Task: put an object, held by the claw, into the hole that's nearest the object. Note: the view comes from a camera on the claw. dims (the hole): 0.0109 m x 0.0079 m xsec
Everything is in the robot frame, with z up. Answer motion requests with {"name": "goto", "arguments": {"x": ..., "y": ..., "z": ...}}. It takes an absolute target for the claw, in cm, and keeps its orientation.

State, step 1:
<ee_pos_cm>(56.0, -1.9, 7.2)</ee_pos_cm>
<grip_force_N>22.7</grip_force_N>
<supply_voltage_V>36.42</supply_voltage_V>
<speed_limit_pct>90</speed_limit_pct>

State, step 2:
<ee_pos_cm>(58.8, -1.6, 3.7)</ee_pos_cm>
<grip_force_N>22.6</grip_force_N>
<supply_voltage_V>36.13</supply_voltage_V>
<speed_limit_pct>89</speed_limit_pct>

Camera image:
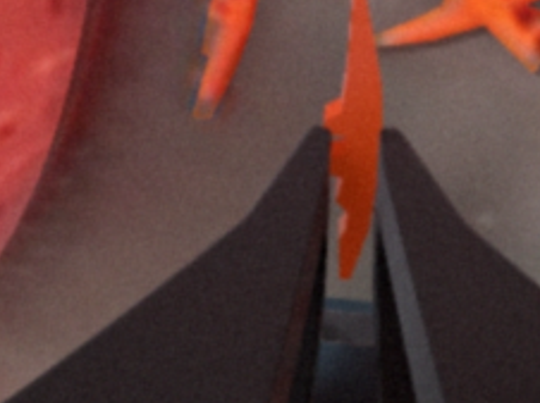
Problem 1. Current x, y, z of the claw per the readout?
(58.8, -1.6, 3.7)
